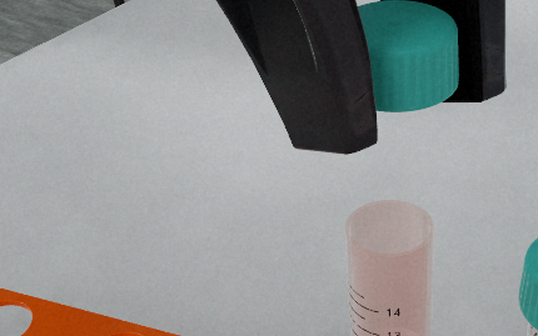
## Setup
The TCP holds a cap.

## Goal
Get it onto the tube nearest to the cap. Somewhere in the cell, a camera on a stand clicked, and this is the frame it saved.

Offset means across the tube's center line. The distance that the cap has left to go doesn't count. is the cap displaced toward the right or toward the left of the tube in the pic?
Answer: toward the right
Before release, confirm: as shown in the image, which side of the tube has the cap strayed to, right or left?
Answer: Right
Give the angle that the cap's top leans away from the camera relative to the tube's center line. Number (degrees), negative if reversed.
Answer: 0
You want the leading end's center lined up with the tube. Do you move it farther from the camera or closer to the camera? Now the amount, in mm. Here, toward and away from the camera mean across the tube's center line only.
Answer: closer, 1.3 mm
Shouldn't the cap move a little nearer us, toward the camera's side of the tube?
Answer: Yes
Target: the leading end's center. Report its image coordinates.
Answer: (395, 80)
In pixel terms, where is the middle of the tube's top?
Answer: (389, 226)
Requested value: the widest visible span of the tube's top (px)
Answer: 90 px
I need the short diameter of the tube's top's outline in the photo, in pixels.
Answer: 56 px
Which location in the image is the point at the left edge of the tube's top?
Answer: (344, 226)
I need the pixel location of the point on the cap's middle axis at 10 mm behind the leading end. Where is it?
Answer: (395, 27)
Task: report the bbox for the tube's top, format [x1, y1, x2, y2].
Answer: [344, 199, 434, 256]
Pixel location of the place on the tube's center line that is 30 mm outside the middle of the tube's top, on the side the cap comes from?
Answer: (388, 87)
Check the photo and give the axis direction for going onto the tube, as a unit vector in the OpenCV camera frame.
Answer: [0.01, 0.82, 0.57]
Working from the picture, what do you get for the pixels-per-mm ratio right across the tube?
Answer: 5.3
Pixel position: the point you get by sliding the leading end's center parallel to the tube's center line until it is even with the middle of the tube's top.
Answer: (395, 222)
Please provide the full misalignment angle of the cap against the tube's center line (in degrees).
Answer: 0°
